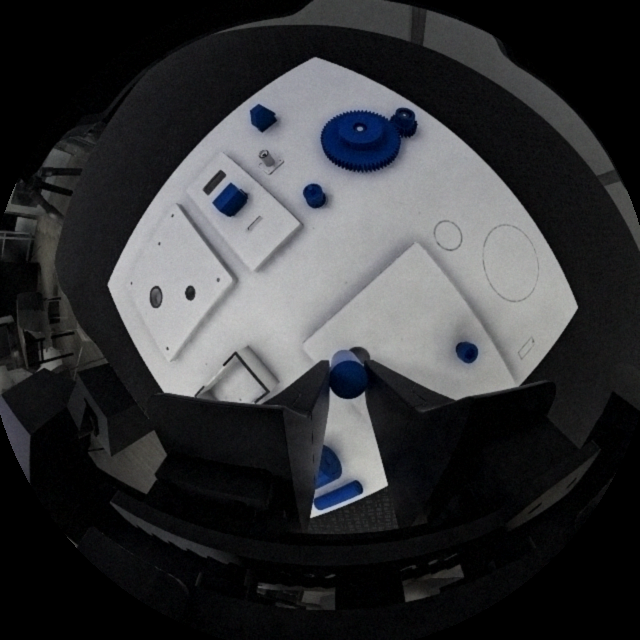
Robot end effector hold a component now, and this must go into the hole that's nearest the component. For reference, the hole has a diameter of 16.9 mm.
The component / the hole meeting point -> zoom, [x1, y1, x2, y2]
[300, 310, 410, 420]
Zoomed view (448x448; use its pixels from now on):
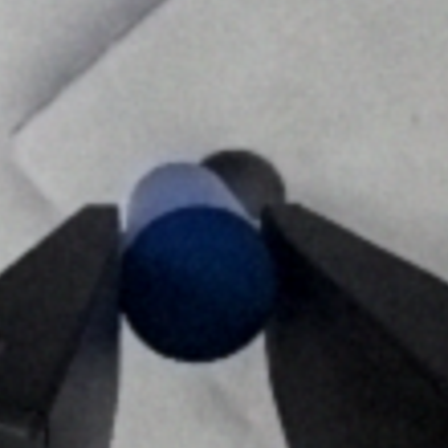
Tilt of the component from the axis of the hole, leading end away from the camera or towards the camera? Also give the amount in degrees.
away, 9°
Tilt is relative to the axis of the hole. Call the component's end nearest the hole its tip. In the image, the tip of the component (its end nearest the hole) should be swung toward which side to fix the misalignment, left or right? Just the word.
right
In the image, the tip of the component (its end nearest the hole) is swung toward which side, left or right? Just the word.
left
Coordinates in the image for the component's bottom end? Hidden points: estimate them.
(180, 215)
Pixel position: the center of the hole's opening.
(234, 200)
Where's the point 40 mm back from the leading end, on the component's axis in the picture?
(194, 268)
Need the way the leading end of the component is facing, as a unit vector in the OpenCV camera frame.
[0.07, 0.04, 1.00]
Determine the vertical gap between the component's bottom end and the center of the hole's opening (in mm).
12.4 mm
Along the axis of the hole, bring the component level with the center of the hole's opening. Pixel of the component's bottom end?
(186, 193)
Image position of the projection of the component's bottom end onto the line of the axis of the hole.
(232, 222)
